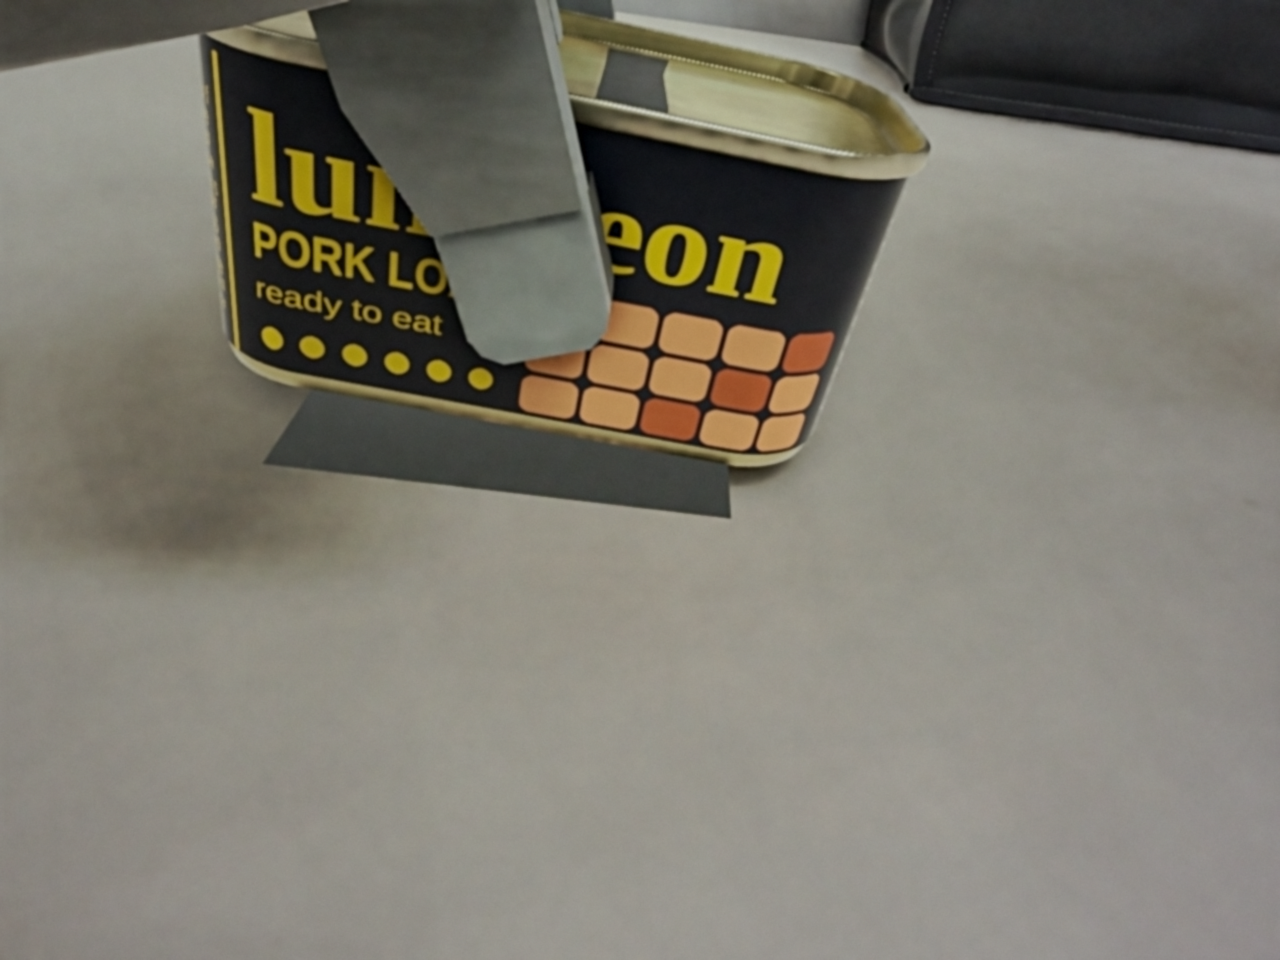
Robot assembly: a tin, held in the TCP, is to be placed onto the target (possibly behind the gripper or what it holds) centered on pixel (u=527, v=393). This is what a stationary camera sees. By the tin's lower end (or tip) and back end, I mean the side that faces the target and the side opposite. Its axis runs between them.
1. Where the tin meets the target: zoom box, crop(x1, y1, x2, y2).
crop(30, 0, 820, 790)
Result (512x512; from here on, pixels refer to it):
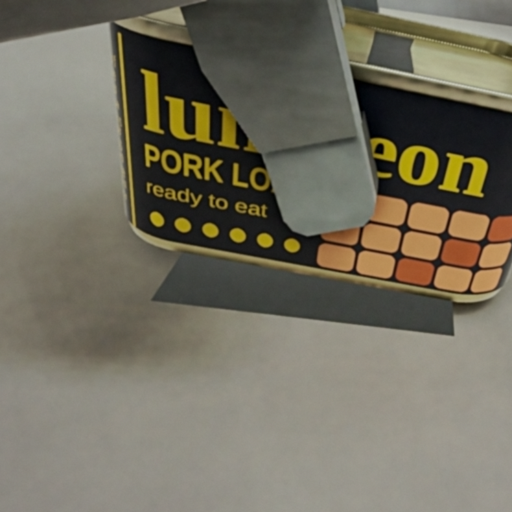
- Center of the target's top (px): [322, 255]
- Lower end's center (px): [326, 231]
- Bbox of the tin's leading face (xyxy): [134, 171, 500, 304]
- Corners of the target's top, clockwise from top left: [221, 191], [448, 221], [456, 339], [148, 300]
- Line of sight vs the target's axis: 60°
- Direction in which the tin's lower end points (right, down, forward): [-0.19, 0.81, 0.56]
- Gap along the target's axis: 7.0 mm
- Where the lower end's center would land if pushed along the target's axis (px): [325, 254]
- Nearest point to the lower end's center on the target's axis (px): [323, 232]
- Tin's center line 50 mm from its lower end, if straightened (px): [341, 30]
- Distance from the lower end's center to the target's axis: 0.8 mm
